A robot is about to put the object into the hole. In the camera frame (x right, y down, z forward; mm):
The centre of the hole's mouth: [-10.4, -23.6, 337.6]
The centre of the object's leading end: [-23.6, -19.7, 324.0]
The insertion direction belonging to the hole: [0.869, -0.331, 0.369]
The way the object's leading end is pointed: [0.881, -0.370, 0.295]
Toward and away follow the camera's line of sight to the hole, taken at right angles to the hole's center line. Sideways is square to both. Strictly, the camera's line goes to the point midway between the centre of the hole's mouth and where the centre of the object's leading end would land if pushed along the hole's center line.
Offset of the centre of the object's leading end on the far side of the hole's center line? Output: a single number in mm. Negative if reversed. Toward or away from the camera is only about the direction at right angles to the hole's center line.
-7.5
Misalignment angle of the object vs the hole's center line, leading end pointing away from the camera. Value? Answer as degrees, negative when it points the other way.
-4
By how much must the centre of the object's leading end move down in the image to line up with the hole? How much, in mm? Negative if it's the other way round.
1.6
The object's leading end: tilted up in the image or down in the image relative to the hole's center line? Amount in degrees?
Up, 2°
